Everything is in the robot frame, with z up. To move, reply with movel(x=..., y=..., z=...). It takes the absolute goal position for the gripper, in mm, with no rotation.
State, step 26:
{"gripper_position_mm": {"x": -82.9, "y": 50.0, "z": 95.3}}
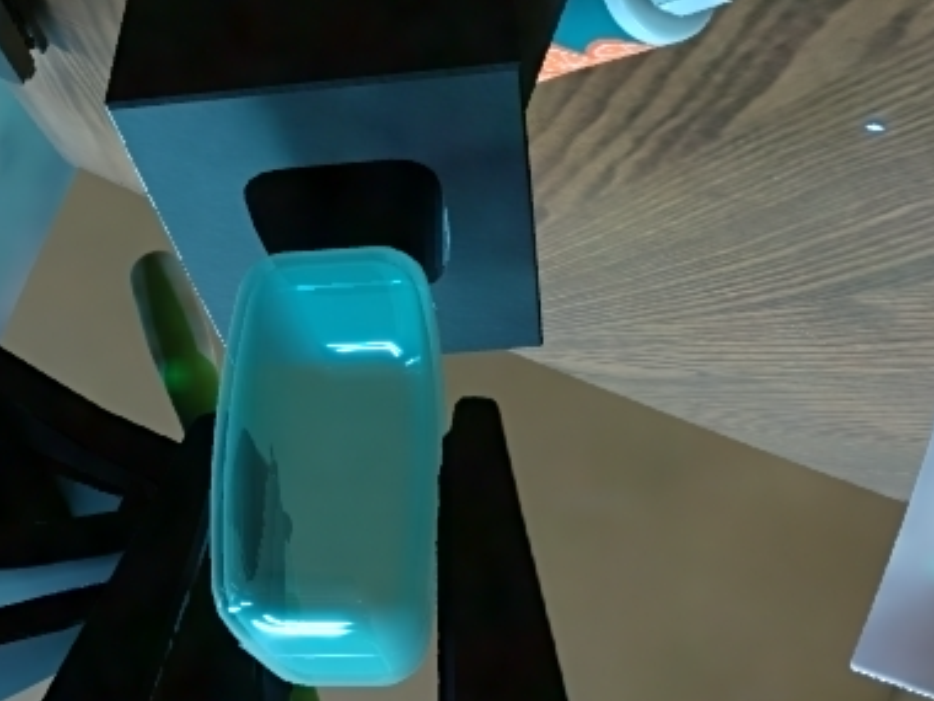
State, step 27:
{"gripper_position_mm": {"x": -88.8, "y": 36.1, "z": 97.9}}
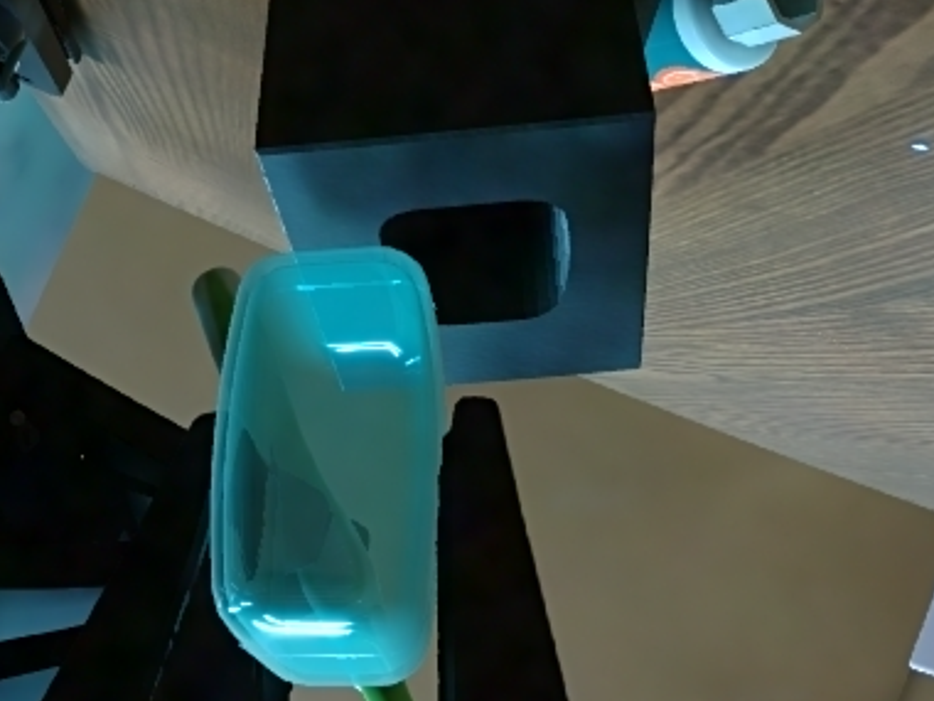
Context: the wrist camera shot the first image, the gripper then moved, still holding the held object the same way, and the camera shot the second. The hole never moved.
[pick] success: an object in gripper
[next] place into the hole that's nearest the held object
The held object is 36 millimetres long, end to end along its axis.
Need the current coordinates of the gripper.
{"x": -88.8, "y": 36.1, "z": 97.9}

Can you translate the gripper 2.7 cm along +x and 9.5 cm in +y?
movel(x=-61.8, y=131.1, z=97.9)
